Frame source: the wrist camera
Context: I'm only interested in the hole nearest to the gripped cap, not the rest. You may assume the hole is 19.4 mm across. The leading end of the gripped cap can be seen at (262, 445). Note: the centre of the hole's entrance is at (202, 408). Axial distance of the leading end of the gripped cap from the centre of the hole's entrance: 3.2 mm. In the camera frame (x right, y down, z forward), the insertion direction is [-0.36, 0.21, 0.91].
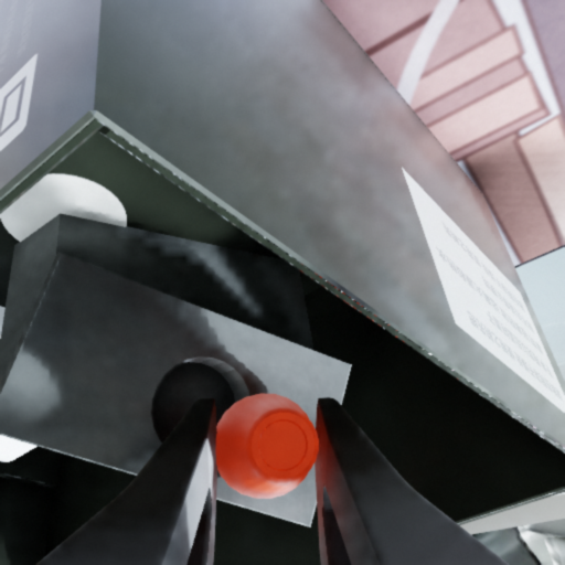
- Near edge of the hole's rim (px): (150, 409)
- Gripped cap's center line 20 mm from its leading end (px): (271, 445)
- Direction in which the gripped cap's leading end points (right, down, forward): [-0.11, 0.24, 0.96]
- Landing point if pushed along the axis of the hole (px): (256, 444)

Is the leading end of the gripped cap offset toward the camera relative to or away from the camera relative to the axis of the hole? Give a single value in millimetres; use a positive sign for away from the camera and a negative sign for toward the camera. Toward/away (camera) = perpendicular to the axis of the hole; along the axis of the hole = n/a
11

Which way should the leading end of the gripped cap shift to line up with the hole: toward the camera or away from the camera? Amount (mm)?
11 mm toward

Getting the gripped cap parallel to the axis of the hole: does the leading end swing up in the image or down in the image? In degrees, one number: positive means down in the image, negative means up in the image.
-1

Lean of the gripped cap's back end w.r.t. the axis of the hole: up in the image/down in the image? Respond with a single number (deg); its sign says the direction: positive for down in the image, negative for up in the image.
-1

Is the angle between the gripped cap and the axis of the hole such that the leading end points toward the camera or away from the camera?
Away

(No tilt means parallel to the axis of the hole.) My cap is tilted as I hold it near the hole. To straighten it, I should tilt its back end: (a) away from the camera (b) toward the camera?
a
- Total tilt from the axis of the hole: 15°
